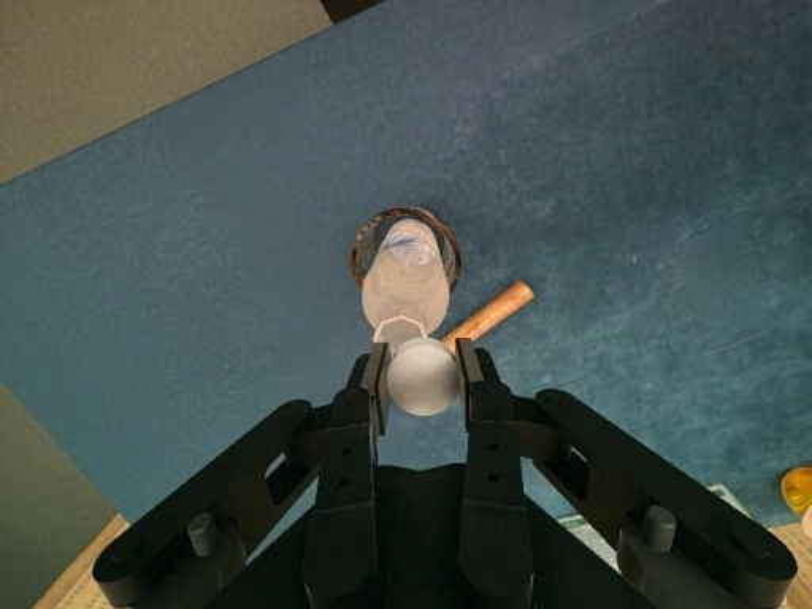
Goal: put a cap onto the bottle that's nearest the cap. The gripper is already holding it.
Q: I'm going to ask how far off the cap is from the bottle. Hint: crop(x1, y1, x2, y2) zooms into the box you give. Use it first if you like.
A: crop(340, 280, 520, 460)
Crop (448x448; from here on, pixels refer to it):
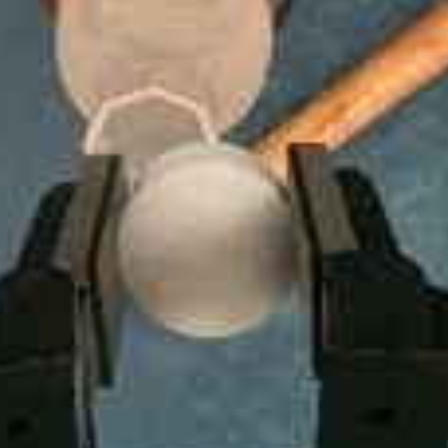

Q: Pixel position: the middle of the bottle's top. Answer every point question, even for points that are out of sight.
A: (152, 149)

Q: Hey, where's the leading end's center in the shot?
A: (208, 225)

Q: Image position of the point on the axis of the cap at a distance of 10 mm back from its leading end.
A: (208, 242)

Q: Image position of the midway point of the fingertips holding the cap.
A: (207, 212)

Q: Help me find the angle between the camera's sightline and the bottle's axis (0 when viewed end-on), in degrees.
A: 27

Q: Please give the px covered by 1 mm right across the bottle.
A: 5.5

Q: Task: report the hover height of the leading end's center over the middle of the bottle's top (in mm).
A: 6

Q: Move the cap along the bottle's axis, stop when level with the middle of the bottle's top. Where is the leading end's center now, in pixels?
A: (208, 206)

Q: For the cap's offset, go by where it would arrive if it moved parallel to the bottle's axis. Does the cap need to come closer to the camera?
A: Yes.

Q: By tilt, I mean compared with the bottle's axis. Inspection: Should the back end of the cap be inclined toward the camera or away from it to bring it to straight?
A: The back end should be inclined 15° away from the camera.

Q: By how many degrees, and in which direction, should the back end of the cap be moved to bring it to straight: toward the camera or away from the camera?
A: 15°, away from the camera

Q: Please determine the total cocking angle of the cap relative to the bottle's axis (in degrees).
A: 15
